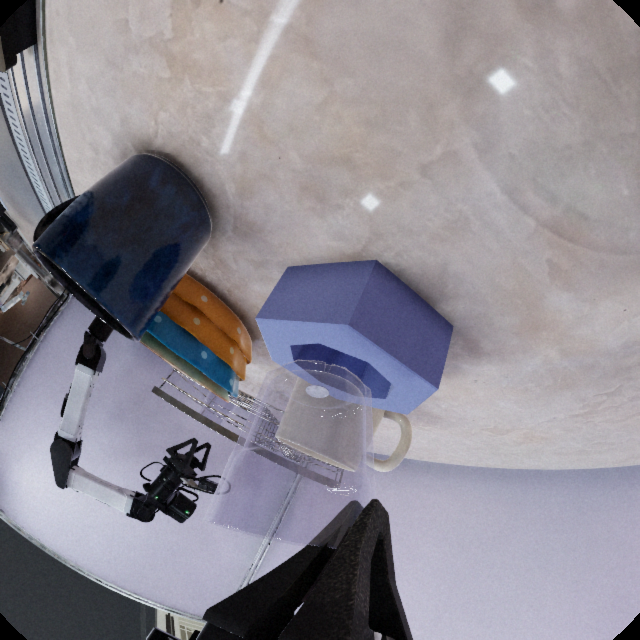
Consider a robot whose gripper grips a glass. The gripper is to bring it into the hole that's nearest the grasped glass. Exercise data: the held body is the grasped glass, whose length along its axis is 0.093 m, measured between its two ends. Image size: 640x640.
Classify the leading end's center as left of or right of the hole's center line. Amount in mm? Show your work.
Leading end at (317, 388), hole at (340, 374)
Gap along the axis ≈ 13.8 mm
Pushed straight in, it lands at (326, 369)
Its miss has a component of 14.3 px left
Scale that way ≈ 1.6 px/mm
Offset = 14.3 / 1.6 = 8.9 mm
Final answer: 8.9 mm left
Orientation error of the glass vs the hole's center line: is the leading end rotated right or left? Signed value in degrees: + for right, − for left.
-13
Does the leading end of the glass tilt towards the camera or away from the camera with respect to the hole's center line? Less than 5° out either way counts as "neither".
Away
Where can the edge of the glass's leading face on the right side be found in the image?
(363, 398)
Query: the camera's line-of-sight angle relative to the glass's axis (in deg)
59
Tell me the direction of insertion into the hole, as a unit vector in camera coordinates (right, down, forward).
[0.40, -0.80, 0.45]
